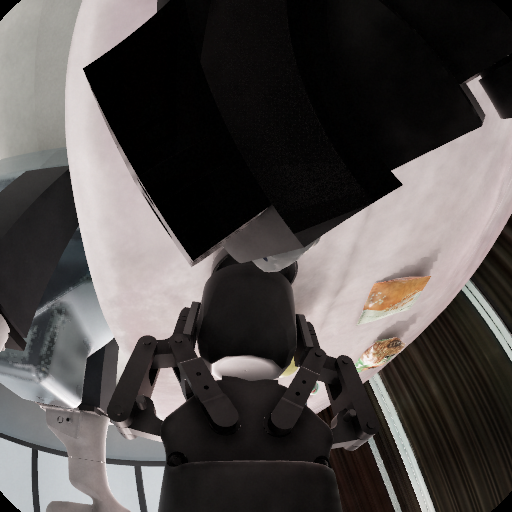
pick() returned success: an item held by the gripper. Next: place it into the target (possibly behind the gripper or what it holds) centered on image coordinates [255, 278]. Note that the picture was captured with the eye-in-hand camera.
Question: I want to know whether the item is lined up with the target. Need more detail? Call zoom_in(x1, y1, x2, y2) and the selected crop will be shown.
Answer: zoom_in(130, 220, 330, 420)
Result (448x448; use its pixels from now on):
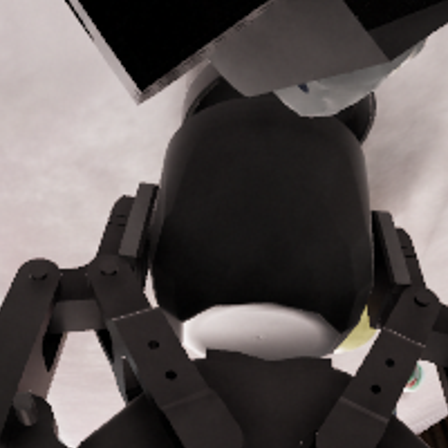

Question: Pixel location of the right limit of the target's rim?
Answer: x=371, y=104

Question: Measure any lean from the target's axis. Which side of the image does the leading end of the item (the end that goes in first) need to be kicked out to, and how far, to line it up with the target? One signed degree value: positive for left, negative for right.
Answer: 12°

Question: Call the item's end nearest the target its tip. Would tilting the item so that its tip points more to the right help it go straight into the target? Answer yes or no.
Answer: no

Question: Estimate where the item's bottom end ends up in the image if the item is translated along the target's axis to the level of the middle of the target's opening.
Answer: x=251, y=129

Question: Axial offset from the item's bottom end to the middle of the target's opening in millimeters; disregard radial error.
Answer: 25.0 mm

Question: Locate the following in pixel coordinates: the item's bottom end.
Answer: x=264, y=176

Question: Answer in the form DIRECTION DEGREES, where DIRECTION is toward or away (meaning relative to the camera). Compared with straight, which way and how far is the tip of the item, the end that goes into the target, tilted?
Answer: away 7

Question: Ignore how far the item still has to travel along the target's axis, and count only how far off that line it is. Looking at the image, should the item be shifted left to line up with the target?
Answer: No

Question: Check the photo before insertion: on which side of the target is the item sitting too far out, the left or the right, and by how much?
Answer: The left, 11.5 mm

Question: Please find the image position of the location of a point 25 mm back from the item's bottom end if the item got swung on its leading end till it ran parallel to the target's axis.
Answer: x=279, y=231

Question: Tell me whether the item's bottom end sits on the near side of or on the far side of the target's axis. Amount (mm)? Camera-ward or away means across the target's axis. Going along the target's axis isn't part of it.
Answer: Near side, 6.3 mm

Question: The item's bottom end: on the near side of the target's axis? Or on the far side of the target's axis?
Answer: Near side

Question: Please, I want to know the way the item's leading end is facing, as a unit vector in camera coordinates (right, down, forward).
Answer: [0.00, -0.59, 0.81]

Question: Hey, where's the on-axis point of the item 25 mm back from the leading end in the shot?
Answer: x=262, y=228
